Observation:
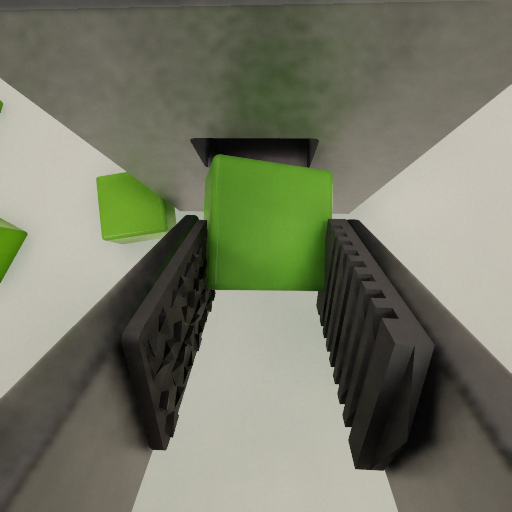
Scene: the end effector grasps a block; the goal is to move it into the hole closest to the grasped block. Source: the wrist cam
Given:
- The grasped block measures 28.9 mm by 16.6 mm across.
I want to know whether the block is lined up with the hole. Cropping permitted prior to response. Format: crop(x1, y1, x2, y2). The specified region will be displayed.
crop(80, 40, 380, 340)
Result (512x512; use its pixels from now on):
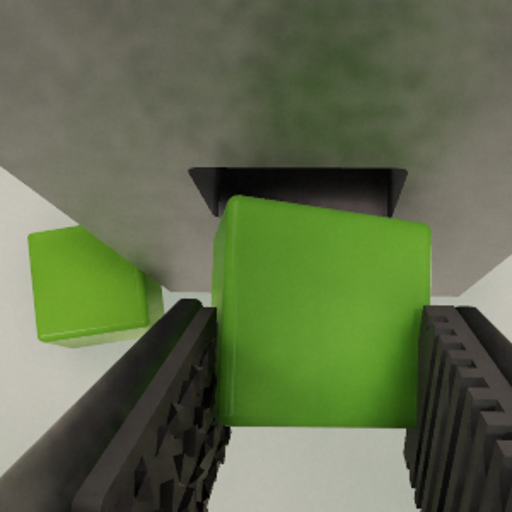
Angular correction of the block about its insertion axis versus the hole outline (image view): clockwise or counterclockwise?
counterclockwise
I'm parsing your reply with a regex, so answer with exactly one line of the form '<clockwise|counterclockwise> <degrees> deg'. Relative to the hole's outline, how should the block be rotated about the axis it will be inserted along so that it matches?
counterclockwise 19 deg
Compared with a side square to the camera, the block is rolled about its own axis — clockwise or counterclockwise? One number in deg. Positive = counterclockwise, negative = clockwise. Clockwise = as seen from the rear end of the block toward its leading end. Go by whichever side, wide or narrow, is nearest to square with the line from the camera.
-18
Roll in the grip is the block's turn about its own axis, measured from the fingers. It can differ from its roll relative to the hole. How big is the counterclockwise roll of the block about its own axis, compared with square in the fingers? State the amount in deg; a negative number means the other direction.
-19
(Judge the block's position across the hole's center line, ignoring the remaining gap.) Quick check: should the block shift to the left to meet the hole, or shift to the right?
It should shift to the left.
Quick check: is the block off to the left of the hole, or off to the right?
It's off to the right.
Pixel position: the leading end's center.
[318, 226]
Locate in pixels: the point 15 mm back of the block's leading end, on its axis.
[315, 328]
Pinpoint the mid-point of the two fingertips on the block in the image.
[322, 381]
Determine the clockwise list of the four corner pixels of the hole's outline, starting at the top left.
[185, 167], [409, 168], [391, 219], [214, 218]
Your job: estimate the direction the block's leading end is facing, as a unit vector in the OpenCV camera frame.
[0.03, -1.00, 0.05]
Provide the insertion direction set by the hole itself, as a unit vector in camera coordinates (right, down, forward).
[0.03, -1.00, 0.07]
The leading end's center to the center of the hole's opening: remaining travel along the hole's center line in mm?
5 mm
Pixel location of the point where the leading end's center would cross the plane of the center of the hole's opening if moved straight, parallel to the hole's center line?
[319, 194]
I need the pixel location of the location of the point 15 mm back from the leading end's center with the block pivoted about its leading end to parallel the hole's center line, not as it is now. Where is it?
[315, 328]
